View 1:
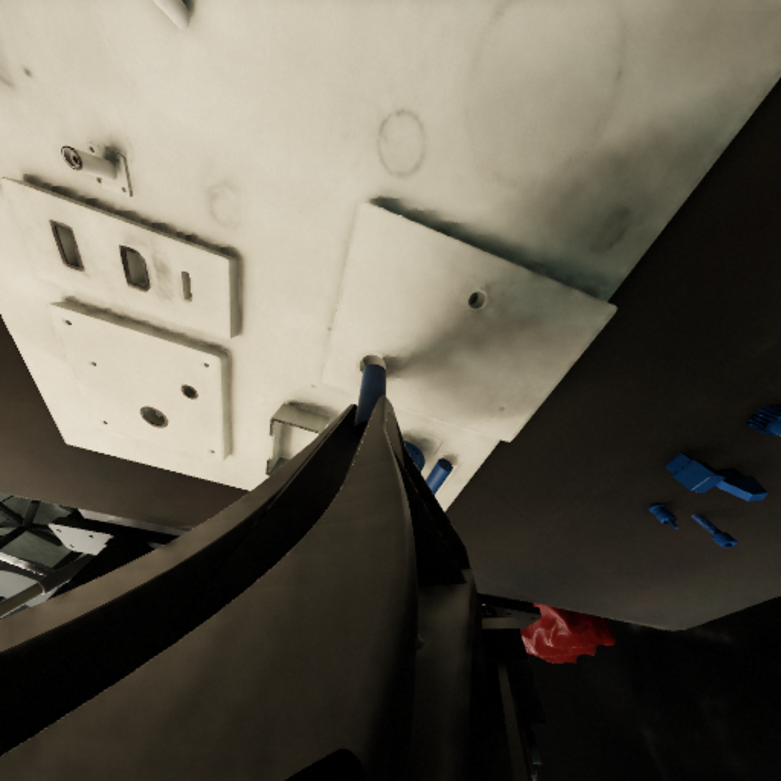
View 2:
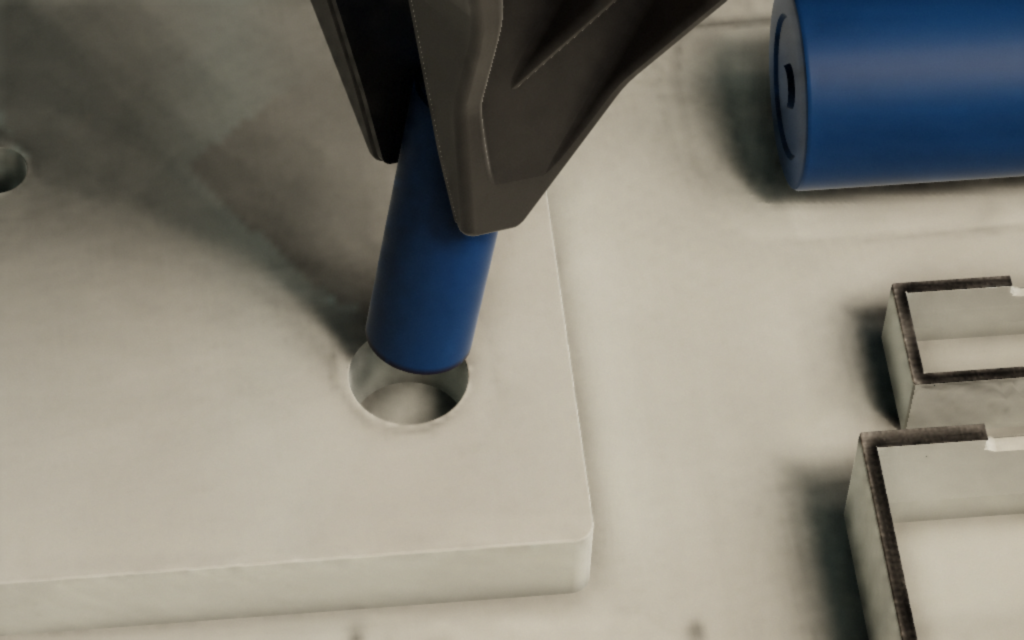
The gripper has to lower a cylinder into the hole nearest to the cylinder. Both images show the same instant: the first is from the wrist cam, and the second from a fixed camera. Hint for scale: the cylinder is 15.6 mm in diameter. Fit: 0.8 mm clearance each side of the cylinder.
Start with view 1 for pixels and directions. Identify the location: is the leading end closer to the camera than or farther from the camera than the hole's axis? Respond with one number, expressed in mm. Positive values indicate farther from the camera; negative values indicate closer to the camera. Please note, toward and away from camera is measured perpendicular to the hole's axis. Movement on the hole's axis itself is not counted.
1.7
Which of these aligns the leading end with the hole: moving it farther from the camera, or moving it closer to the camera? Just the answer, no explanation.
Closer
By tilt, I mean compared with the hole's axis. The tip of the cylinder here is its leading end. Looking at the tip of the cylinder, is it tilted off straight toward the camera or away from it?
Toward
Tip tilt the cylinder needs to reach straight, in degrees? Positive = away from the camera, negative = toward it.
+9°
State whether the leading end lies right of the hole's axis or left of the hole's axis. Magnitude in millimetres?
Right, 2.7 mm
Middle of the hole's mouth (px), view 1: (372, 366)
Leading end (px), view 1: (374, 373)
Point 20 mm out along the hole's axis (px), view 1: (368, 380)
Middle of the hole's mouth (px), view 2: (408, 374)
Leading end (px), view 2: (418, 337)
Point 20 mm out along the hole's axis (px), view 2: (408, 290)
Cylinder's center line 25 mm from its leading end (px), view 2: (444, 213)
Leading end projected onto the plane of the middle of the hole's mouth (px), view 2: (418, 359)
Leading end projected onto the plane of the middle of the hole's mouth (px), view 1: (375, 370)
